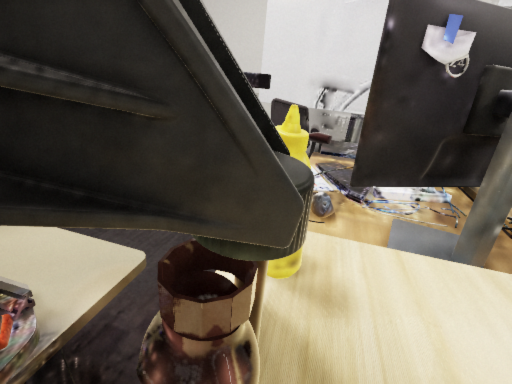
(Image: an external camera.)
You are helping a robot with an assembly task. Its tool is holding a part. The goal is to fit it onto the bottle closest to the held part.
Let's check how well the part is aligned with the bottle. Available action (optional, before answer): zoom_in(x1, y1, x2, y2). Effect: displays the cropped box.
zoom_in(90, 100, 370, 380)
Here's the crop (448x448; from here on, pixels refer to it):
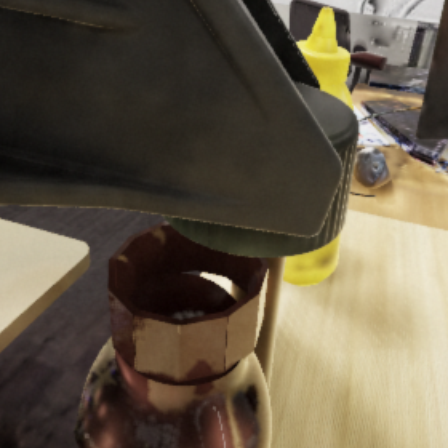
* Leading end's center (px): (255, 196)
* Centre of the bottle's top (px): (190, 262)
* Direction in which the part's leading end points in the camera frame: [-0.07, 0.91, 0.40]
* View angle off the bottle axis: 51 deg
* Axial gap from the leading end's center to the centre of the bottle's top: 17.5 mm
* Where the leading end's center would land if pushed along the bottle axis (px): (249, 266)
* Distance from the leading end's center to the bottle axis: 12.7 mm
